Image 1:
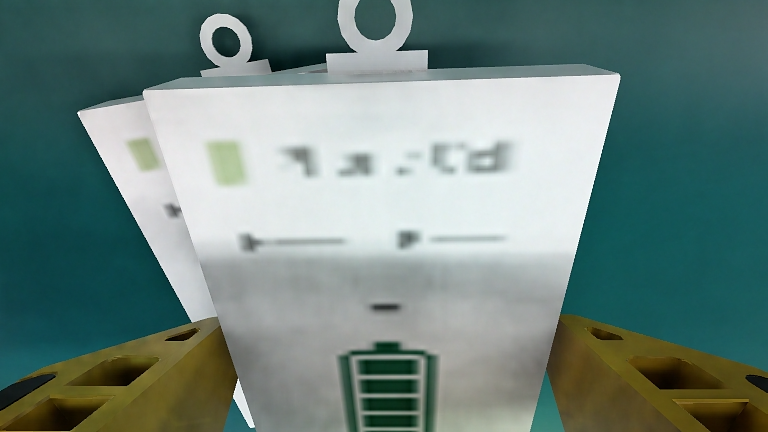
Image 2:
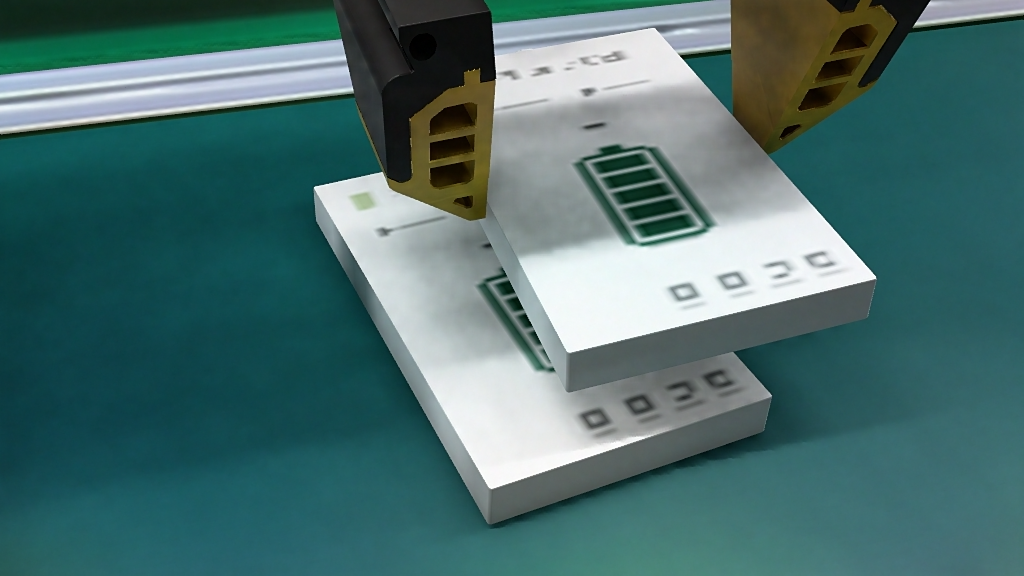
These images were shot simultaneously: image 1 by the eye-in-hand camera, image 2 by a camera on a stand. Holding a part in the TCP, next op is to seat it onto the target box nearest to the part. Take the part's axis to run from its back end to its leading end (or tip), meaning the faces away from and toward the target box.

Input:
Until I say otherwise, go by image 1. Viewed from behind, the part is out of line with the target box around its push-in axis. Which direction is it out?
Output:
Clockwise
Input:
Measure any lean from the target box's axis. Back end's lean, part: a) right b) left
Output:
b
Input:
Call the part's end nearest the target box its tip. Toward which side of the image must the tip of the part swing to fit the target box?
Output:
Left
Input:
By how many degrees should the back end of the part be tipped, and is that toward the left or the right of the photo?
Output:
3°, toward the right.
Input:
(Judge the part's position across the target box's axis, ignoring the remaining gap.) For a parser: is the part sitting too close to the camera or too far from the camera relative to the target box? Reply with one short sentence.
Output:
It is too close to the camera.
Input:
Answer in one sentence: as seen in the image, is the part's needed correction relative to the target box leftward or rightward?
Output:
Its needed correction is leftward.
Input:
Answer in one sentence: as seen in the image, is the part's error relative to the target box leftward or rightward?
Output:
Its error is rightward.
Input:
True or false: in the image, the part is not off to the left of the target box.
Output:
True
